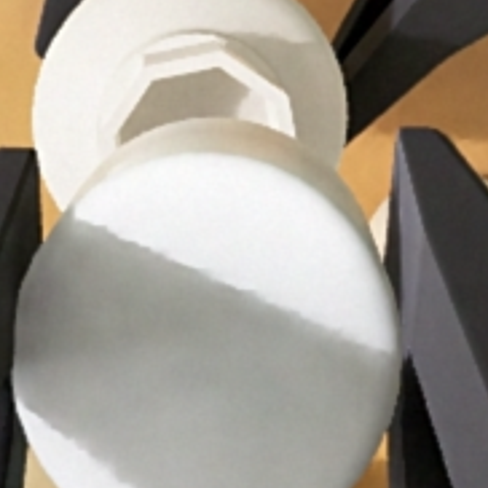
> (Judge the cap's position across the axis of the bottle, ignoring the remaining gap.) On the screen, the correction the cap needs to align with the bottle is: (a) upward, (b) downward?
(a) upward
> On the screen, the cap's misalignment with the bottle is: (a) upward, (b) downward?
(b) downward
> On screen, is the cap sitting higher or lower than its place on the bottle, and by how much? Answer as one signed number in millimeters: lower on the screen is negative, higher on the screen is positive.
-5 mm
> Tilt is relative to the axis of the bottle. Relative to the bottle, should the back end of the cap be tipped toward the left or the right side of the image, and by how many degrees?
Toward the right side, 4 degrees
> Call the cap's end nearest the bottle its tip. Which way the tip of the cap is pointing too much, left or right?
It points too much to the right.
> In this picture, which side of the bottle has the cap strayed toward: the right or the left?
It has strayed toward the left.
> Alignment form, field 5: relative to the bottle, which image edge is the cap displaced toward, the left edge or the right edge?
Left edge
